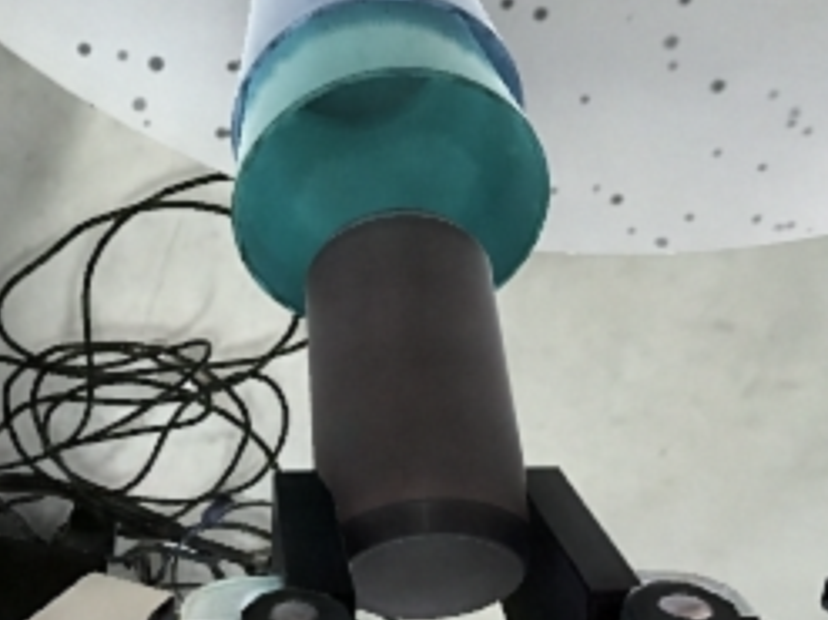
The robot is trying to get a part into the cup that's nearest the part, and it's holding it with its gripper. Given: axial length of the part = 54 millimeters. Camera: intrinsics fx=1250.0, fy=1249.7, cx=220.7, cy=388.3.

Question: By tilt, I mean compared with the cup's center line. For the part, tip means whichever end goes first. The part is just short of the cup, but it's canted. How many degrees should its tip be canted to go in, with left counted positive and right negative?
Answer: +3.5°
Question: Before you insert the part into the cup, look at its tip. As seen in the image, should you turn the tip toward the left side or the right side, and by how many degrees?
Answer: The left side, 3.5 degrees
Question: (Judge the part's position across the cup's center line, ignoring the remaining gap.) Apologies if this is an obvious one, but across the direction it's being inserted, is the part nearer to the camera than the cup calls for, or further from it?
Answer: further
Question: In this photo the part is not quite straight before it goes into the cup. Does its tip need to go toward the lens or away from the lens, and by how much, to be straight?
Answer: Away from the lens, 12.3°
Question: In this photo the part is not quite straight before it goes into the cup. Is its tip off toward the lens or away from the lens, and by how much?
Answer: Toward the lens, 12.3°
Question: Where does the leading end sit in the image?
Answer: [395, 262]
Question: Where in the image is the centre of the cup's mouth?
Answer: [389, 211]
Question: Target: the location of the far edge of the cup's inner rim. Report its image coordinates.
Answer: [411, 327]
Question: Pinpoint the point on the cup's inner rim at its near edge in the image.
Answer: [363, 77]
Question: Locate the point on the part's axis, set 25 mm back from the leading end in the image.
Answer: [409, 395]
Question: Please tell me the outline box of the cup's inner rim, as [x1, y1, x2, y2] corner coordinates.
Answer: [239, 74, 540, 328]
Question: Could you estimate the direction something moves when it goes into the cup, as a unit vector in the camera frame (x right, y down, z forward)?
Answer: [0.00, -0.65, 0.76]
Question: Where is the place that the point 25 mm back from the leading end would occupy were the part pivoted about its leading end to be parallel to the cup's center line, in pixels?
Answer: [415, 368]
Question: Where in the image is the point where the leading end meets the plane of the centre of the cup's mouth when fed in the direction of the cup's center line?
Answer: [391, 246]
